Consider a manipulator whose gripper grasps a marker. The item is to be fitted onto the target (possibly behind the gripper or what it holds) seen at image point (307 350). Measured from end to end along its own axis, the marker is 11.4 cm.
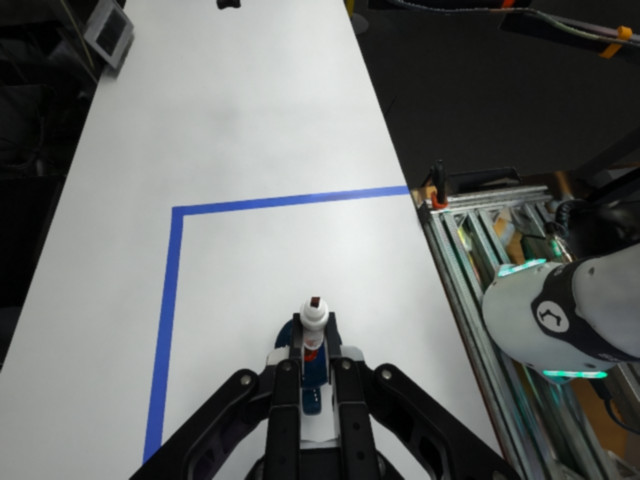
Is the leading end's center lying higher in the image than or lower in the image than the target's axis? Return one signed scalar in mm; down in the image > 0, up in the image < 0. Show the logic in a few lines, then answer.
Leading end at (312, 339), target at (307, 350)
Gap along the axis ≈ 4.0 mm
Pushed straight on, it lands at (312, 339)
Its miss has a component of 11.1 px up in the image
Scale that way ≈ 1.19 px/mm
Offset = 11.1 / 1.19 = 9.3 mm
=> -9.3
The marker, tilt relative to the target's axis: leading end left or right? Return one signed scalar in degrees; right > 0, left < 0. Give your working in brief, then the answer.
Leading end at (312, 339)
50 mm back along its center line: (313, 326)
If it were straight, that would be at (313, 336)
The difference has a component of 0.5 px right
At about 1.38 px/mm, that's 0.5 / 1.38 = 0.4 mm
Its tail end leans asin(0.4 / 50) = 0° that way
=> 0
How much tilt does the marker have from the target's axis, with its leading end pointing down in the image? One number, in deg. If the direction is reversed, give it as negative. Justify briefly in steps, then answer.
Leading end at (312, 339)
50 mm back along its center line: (313, 326)
If it were straight, that would be at (313, 336)
The difference has a component of 9.8 px up in the image
At about 1.47 px/mm, that's 9.8 / 1.47 = 6.7 mm
Its tail end leans asin(6.7 / 50) = 8° that way, so its leading end points down in the image
=> 8
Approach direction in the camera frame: [-0.03, 0.41, 0.91]
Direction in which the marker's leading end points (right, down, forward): [-0.04, 0.52, 0.85]
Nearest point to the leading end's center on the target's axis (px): (307, 350)
